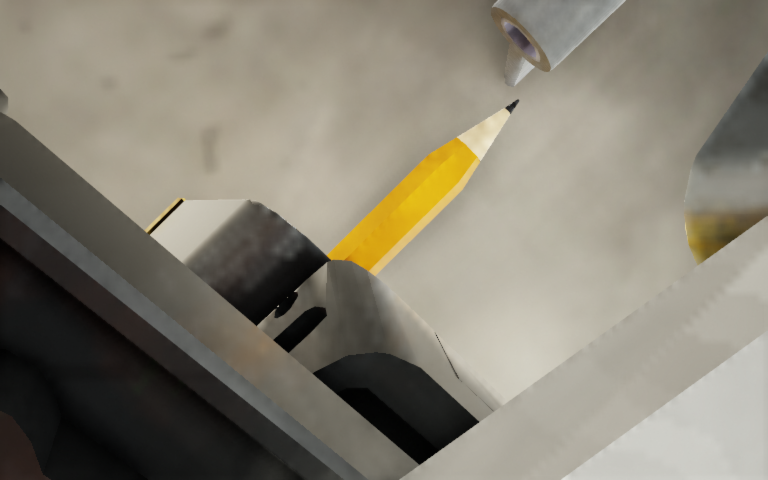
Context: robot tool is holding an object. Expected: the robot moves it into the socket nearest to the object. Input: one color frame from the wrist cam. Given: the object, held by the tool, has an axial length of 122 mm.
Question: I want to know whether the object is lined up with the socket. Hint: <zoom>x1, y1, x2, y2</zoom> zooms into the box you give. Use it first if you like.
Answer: <zoom>360, 0, 630, 270</zoom>
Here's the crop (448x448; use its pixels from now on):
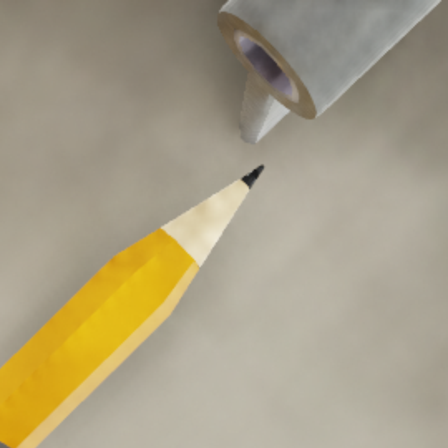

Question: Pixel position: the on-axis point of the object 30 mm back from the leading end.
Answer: (37,389)

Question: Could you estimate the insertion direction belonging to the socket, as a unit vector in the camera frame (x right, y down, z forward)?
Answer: [0.73, -0.69, -0.02]

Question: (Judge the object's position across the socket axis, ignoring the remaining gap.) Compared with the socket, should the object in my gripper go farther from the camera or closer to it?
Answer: It should go closer to the camera.

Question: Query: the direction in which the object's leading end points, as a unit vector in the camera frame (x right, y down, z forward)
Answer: [0.71, -0.70, -0.04]

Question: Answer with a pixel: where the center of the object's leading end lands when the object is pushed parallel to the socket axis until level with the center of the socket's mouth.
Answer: (300,130)

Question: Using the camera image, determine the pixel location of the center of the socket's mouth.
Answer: (266,66)

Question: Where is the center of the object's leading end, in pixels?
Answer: (263,165)

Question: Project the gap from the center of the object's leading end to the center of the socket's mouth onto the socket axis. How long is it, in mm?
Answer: 5 mm

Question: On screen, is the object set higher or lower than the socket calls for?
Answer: lower

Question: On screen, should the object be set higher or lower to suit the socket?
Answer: higher

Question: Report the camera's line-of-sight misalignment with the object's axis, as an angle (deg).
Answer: 79°

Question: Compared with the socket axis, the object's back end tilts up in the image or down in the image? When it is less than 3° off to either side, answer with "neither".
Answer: neither
